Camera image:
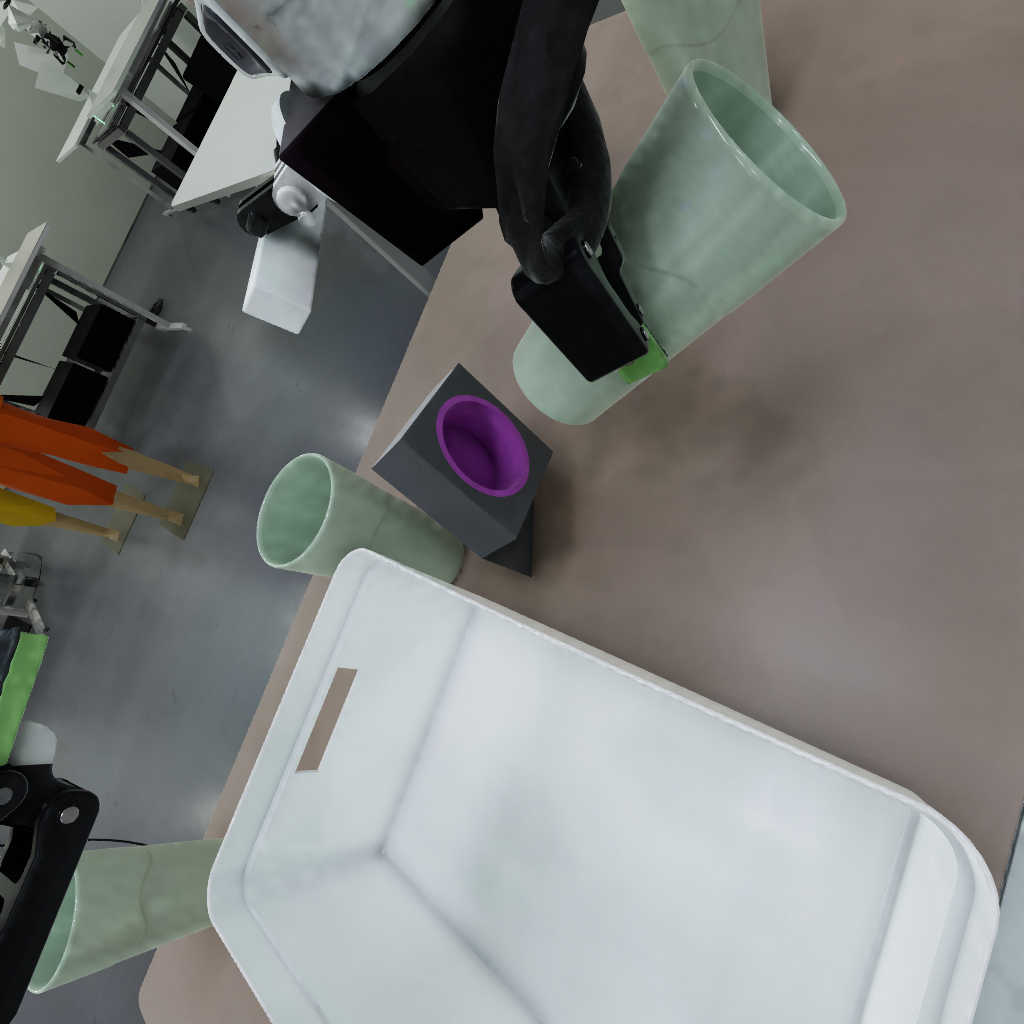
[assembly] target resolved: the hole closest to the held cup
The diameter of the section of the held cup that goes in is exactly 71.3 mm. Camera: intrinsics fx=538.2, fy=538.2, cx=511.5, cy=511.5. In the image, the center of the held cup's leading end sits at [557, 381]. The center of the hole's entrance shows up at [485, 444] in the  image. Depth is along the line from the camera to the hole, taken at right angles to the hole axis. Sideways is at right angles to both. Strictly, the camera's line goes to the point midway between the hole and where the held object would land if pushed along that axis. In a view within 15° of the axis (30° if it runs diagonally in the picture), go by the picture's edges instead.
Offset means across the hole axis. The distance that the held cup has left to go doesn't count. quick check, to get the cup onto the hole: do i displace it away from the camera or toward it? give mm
toward the camera, 6.0 mm

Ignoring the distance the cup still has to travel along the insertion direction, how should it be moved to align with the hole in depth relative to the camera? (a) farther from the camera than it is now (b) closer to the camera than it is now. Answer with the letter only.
b

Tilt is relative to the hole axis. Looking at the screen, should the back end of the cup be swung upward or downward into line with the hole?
downward

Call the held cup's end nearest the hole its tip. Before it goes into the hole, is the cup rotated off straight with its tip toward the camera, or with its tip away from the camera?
It's rotated with its tip away from the camera.

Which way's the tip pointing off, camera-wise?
Away from the camera.
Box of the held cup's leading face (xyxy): [511, 339, 599, 426]
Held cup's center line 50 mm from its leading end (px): [605, 327]
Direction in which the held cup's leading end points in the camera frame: [-0.48, 0.42, 0.77]
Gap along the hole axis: 74.7 mm
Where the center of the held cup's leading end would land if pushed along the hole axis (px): [487, 438]
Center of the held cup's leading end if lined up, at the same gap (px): [555, 387]
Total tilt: 9.6°
